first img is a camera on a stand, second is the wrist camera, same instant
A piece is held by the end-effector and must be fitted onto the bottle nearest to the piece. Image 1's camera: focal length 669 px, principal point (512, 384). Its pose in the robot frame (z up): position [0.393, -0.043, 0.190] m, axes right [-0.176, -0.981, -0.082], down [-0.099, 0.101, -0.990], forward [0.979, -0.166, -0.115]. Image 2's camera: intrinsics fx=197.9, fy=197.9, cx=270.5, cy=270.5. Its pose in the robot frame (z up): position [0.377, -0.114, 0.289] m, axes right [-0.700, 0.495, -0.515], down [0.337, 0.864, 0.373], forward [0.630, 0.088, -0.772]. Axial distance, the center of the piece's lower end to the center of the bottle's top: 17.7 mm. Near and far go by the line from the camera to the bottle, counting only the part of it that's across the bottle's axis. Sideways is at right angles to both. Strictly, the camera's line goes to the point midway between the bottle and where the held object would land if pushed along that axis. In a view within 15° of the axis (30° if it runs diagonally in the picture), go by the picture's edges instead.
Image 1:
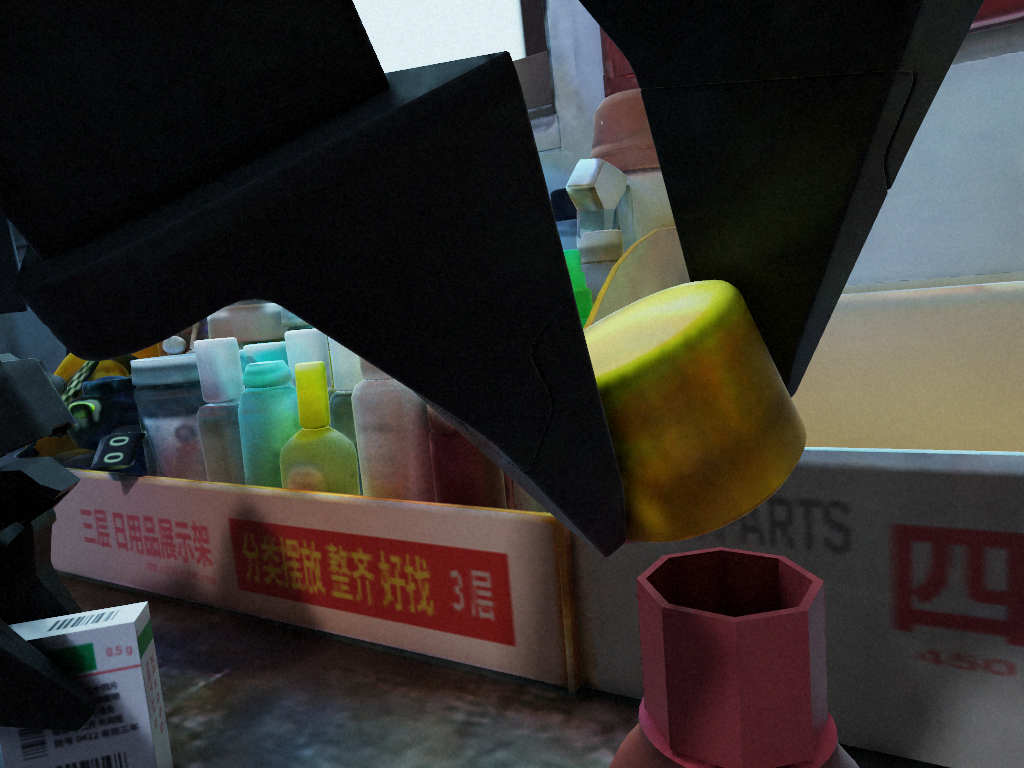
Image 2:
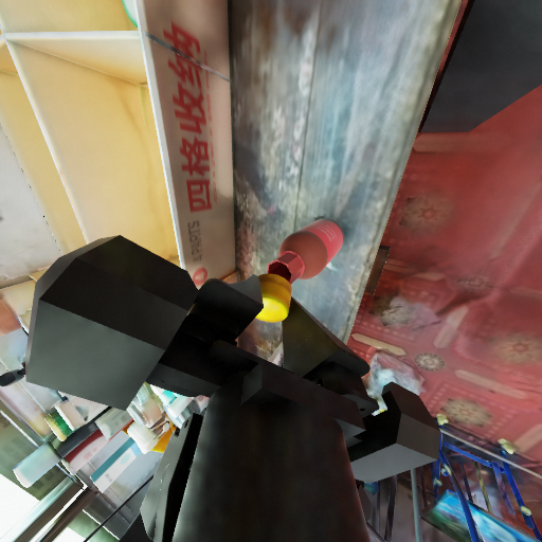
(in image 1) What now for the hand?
Swing the piece's tail end 22° right and 16° away from the camera, pivoting on its leading end. Shift the piece 3.4 mm right and 2.9 mm away from the camera. Then guide it straight on.
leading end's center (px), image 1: (699, 478)
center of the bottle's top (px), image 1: (727, 579)
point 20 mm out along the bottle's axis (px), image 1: (721, 458)
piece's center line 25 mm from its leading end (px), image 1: (626, 341)
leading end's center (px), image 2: (272, 285)
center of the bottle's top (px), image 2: (279, 274)
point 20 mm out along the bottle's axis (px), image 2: (267, 283)
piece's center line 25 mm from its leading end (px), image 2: (266, 309)
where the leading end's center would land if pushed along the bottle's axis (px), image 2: (282, 277)
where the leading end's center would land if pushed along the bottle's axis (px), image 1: (705, 586)
